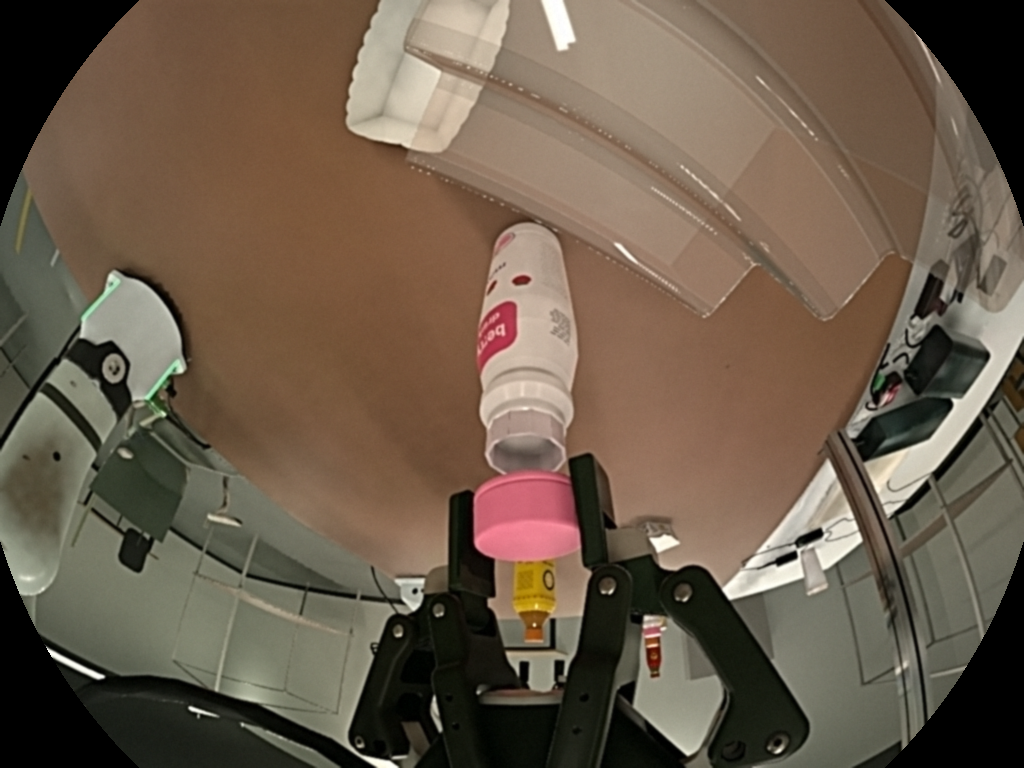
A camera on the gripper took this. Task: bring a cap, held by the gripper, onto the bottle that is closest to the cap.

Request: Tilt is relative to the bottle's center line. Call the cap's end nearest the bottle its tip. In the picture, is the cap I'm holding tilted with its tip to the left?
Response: Yes
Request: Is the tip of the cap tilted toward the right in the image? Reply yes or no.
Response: no
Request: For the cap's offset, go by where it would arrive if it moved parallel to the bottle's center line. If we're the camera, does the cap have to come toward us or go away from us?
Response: away from us
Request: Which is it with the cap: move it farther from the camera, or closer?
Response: Move it farther from the camera, 7.7 mm.
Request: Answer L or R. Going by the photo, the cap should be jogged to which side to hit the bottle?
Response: L
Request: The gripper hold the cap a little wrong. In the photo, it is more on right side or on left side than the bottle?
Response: Right side
